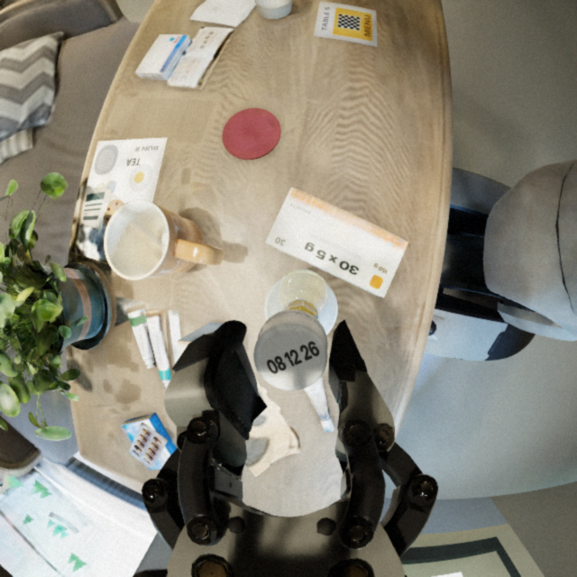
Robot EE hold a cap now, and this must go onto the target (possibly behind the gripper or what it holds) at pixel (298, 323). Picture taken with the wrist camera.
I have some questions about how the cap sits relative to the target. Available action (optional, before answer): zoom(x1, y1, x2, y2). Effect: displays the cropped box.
zoom(210, 280, 340, 410)
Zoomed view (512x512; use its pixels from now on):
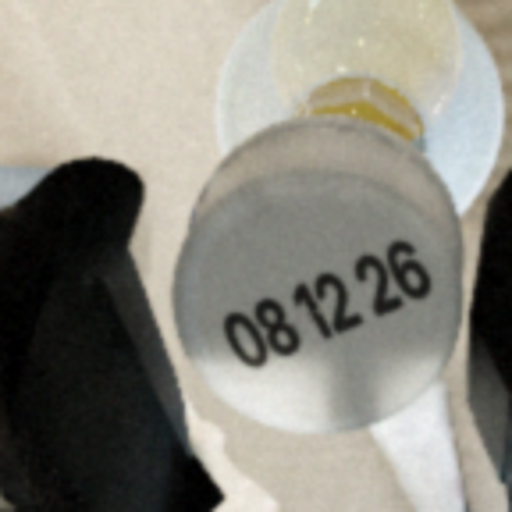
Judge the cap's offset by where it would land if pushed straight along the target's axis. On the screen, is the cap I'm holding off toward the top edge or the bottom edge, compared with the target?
top
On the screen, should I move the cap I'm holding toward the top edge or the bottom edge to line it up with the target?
bottom
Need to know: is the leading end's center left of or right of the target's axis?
left
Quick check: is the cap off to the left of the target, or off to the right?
It's off to the left.
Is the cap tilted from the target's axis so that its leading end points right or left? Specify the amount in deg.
0.6 deg right
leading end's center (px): (326, 242)
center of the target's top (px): (349, 169)
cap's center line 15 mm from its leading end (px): (319, 289)
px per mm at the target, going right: 5.9
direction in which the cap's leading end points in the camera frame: [0.07, -0.15, 0.99]
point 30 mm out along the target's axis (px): (345, 212)
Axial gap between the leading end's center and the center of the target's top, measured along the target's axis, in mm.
Hard to tell when looking along the axis: roughly 50 to 70 mm. A side view would settle it.
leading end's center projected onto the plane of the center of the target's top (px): (341, 151)
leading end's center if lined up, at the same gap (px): (338, 267)
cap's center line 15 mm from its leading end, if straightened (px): (320, 280)
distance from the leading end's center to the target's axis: 3.4 mm
